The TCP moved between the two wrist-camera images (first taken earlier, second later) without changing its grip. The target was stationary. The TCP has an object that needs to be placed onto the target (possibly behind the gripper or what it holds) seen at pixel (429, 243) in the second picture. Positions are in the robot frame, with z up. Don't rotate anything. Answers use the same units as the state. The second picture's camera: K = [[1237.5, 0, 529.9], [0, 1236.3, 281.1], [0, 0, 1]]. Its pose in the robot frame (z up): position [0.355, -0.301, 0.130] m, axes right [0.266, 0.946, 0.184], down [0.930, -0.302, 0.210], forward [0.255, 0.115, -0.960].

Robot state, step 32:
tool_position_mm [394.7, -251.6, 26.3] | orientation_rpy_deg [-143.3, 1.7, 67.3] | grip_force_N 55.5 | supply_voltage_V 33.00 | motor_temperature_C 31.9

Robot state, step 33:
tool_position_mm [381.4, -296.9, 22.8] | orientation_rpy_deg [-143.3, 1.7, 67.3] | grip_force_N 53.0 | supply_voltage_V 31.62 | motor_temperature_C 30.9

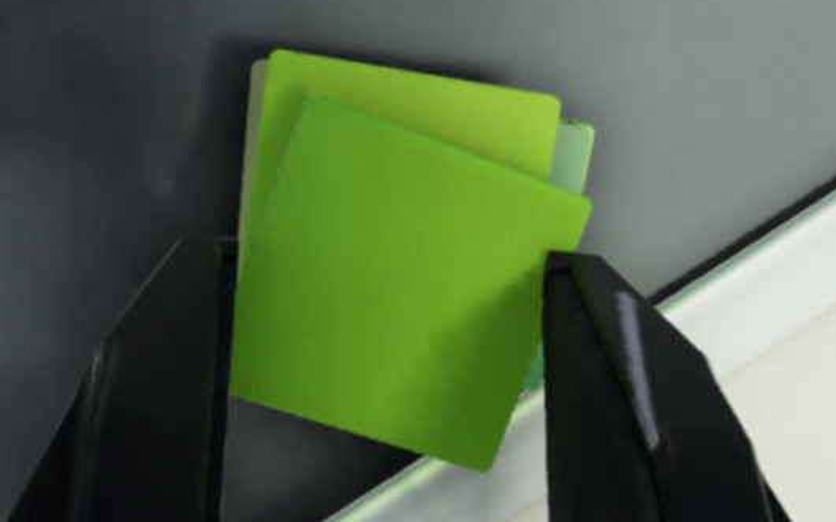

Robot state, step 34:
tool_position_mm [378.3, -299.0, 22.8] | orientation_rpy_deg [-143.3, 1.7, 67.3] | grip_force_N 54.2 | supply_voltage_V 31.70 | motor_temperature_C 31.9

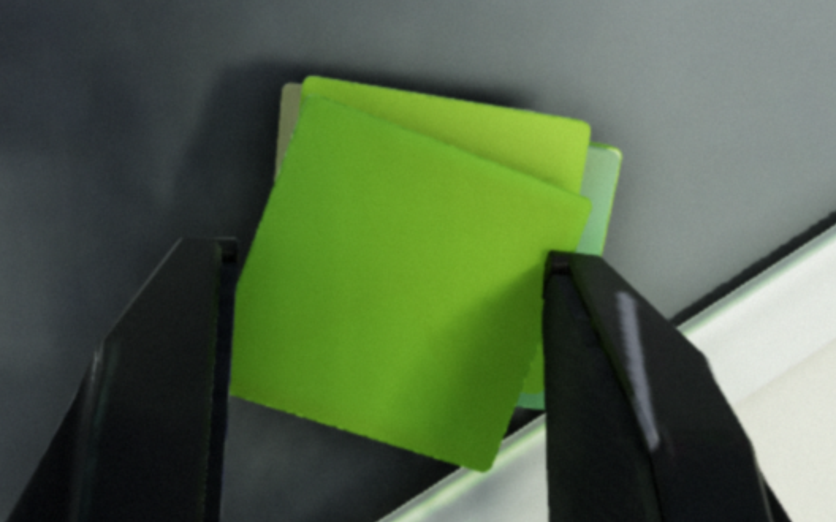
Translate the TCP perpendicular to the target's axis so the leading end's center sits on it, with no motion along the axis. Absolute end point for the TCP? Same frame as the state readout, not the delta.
[376.3, -295.1, 22.8]
